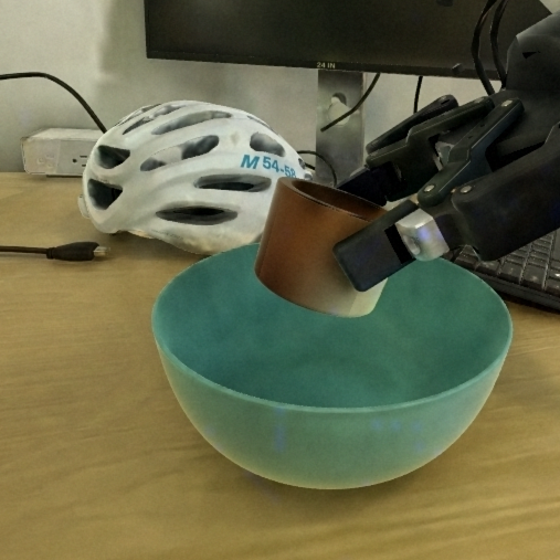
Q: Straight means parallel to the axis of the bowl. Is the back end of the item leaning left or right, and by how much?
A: Right, 17°

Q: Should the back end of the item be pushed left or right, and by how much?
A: Left, 17°

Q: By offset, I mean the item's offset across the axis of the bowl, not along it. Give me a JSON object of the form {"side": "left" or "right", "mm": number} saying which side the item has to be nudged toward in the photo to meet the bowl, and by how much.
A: {"side": "right", "mm": 11.0}

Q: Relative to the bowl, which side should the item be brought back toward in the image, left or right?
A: Right

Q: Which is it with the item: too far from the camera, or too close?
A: Too close to the camera, 12.4 mm.

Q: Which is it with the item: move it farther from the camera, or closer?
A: Move it farther from the camera, 12.4 mm.

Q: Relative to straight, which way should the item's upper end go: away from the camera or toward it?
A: Its upper end should go toward the camera.

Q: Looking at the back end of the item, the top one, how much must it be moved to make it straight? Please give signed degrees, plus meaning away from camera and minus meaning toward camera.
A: -6°

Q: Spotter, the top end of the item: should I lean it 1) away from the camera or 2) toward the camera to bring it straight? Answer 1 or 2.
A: 2
